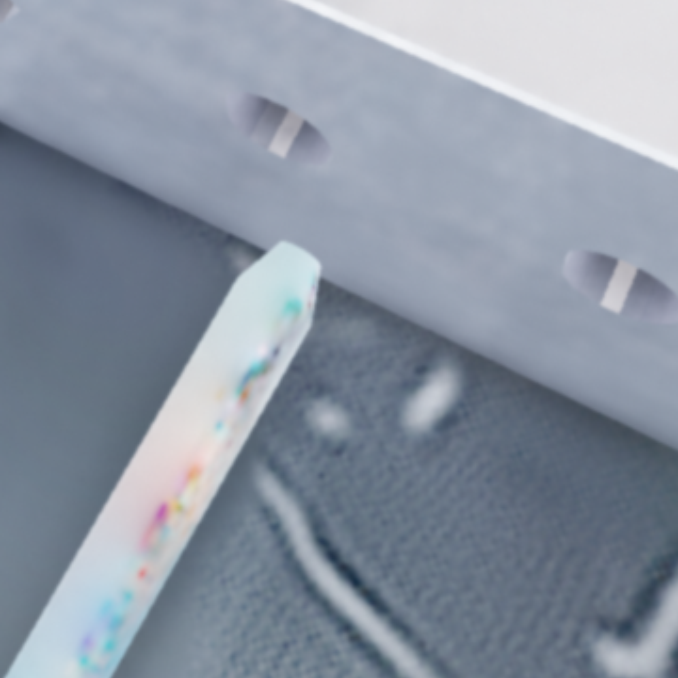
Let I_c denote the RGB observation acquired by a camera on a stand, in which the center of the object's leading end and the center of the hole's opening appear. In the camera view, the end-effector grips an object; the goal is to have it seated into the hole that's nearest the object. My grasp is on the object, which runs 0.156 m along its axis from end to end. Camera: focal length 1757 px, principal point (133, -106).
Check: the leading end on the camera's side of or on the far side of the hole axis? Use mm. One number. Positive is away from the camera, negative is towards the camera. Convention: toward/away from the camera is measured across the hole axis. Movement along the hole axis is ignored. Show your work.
Leading end at (300, 254), hole at (275, 128)
Gap along the axis ≈ 9.8 mm
Pushed straight in, it lands at (348, 160)
Its miss has a component of 7.1 px towards the camera
Scale that way ≈ 4.29 px/mm
Offset = 7.1 / 4.29 = 1.7 mm
=> -1.7

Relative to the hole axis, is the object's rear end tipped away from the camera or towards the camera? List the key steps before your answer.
If it were straight, the object would be seen about 71° from end-on
It's seen about 76° from end-on
Its rear end leans 76 - 71 = 5° away from the camera, so its leading end points towards the camera
=> Away

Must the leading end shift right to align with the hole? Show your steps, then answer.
Leading end at (300, 254), hole at (275, 128)
Gap along the axis ≈ 9.8 mm
Pushed straight in, it lands at (348, 160)
Its miss has a component of 79.2 px right
Scale that way ≈ 11.44 px/mm
Offset = 79.2 / 11.44 = 6.9 mm
=> No

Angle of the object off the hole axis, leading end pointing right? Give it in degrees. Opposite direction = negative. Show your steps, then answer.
Leading end at (300, 254)
30 mm back along its center line: (115, 576)
If it were straight, that would be at (132, 582)
The difference has a component of 17.0 px left
At about 12.97 px/mm, that's 17.0 / 12.97 = 1.3 mm
Its rear end leans asin(1.3 / 30) = 2° that way, so its leading end points right
=> 2
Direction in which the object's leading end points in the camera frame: [0.52, -0.77, 0.36]
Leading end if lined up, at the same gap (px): (225, 220)
